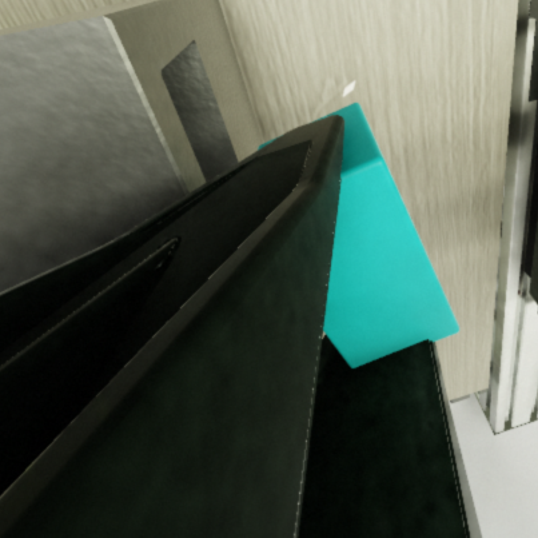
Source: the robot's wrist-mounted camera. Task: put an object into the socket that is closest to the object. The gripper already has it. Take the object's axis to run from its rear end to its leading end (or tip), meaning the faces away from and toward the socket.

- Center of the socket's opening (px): x=219, y=154
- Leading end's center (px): x=304, y=256
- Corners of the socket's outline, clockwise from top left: x=159, y=71, x=194, y=39, x=251, y=200, x=246, y=277
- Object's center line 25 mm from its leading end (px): x=403, y=215
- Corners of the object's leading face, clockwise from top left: x=256, y=144, x=341, y=277, x=353, y=374, x=237, y=220
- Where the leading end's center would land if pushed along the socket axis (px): x=234, y=276
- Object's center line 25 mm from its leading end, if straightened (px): x=406, y=228
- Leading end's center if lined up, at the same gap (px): x=280, y=140
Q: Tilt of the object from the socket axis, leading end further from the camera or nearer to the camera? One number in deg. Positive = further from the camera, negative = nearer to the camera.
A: 12
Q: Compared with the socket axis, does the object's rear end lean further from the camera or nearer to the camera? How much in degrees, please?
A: Nearer, 12 deg
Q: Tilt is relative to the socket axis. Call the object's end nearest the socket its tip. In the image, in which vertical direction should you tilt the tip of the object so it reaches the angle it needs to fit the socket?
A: Up
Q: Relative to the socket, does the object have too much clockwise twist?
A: Yes.
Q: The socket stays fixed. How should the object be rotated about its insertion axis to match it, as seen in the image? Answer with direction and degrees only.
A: counterclockwise 2 degrees
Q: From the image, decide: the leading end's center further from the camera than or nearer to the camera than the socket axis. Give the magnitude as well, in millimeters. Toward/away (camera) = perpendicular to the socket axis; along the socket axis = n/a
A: Nearer, 5.0 mm
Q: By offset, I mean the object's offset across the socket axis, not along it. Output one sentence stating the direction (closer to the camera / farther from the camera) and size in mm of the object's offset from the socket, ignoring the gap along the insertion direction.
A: The object is 5.0 mm closer to the camera.
